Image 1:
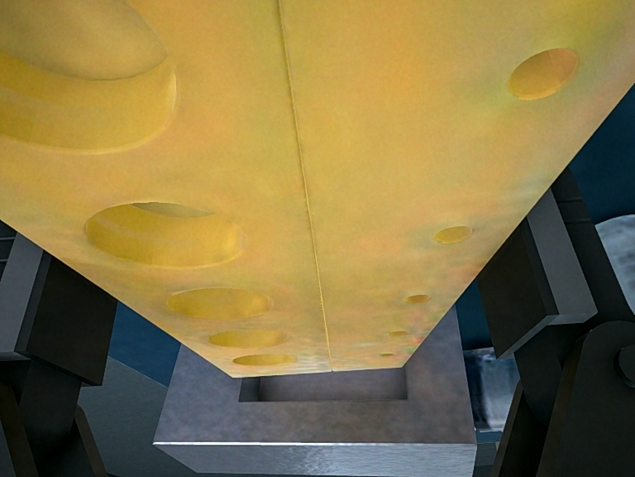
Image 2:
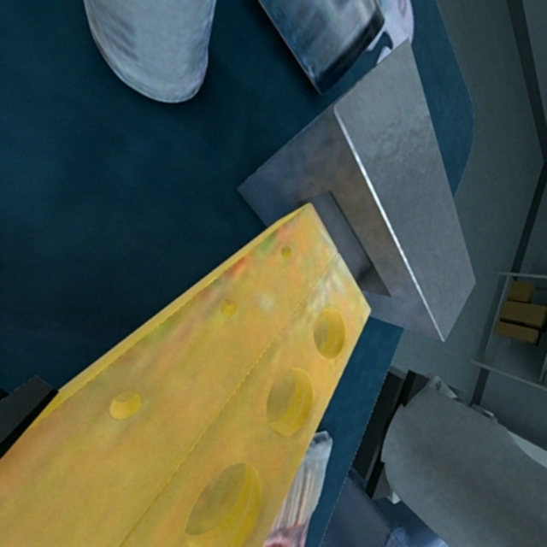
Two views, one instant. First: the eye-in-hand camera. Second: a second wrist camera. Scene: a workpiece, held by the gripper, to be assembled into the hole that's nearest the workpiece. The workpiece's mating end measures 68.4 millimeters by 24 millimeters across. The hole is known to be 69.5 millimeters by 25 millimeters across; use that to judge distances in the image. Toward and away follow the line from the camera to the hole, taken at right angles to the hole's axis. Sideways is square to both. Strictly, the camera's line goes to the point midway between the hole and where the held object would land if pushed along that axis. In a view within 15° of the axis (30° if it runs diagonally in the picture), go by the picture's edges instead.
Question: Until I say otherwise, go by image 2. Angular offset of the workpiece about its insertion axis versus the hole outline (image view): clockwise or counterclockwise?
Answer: counterclockwise
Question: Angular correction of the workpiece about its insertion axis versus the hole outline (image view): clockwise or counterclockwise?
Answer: clockwise
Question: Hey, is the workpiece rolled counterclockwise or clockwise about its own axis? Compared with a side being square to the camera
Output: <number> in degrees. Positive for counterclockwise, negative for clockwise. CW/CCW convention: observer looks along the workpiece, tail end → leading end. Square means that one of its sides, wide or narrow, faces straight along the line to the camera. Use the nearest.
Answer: -32
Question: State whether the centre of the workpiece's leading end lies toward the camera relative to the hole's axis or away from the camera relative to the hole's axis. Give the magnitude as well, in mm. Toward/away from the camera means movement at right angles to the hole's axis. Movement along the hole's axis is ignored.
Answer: Away, 7.0 mm
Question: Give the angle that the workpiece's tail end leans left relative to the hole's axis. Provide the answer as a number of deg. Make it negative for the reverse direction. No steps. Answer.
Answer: -1
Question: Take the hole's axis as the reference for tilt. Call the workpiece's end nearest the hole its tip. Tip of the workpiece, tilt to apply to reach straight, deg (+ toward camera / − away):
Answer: 19°
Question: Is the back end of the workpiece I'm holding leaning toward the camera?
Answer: Yes.
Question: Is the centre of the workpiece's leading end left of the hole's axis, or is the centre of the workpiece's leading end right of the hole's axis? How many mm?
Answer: Left, 4.0 mm
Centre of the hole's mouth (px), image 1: (321, 371)
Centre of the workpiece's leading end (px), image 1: (315, 343)
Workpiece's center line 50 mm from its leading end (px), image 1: (307, 308)
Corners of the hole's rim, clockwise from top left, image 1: (248, 346), (404, 340), (407, 399), (238, 402)
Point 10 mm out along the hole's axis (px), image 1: (316, 360)
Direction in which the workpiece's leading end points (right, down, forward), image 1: [0.04, 0.42, 0.90]
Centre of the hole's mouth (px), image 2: (345, 251)
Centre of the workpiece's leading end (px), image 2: (325, 264)
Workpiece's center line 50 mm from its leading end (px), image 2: (272, 333)
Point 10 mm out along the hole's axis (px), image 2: (334, 264)
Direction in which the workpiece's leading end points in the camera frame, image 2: [0.59, -0.60, 0.54]
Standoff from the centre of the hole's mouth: 9.7 mm
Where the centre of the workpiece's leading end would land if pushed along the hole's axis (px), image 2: (335, 252)
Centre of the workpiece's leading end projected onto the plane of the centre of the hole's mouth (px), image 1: (320, 353)
